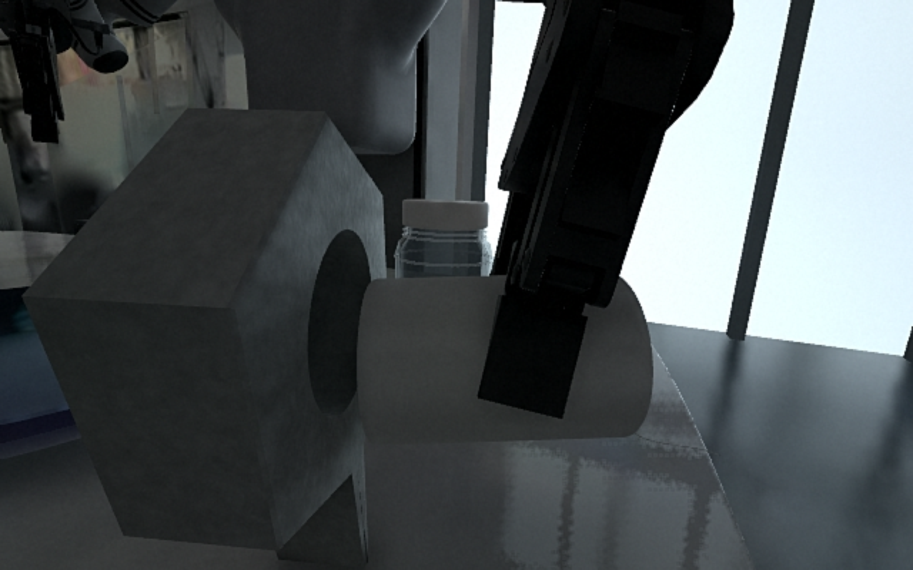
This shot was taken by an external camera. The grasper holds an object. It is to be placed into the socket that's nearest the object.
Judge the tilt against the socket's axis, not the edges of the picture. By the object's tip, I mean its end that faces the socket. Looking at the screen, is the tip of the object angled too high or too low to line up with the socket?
Too low

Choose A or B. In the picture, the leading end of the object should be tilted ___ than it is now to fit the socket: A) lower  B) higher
B

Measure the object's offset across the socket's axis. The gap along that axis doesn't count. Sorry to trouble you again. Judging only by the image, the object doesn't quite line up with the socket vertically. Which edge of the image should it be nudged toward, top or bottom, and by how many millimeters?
Top, 8.5 mm

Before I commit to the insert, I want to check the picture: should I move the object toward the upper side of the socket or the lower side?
Move it toward the upper side in the picture.

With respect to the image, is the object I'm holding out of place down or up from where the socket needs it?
down

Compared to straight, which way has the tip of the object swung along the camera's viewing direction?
Toward the camera

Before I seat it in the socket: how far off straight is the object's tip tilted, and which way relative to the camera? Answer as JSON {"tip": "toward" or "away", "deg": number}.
{"tip": "toward", "deg": 4.0}

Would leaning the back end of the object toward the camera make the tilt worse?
No

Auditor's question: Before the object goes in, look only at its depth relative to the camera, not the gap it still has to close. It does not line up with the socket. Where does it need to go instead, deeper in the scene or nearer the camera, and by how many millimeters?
Nearer the camera, 10.1 mm
